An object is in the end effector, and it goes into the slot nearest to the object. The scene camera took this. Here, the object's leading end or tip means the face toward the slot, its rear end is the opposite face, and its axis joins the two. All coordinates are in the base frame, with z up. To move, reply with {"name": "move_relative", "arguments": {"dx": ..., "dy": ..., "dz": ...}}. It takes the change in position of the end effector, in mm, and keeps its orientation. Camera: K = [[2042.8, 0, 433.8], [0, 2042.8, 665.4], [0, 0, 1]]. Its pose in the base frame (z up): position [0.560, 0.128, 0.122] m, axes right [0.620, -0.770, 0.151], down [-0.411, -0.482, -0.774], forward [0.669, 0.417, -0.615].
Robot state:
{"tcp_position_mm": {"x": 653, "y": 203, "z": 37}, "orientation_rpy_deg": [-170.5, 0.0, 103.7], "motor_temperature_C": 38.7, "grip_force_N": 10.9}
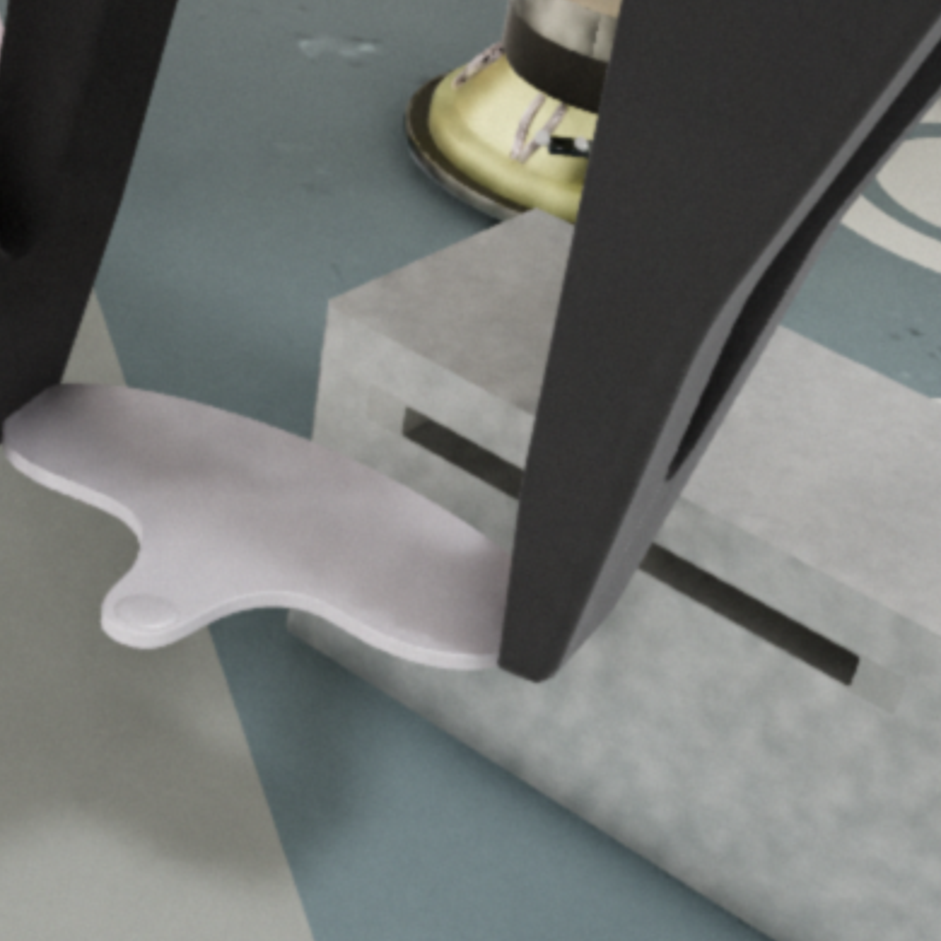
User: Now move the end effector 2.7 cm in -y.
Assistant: {"name": "move_relative", "arguments": {"dx": 0, "dy": -27, "dz": 0}}
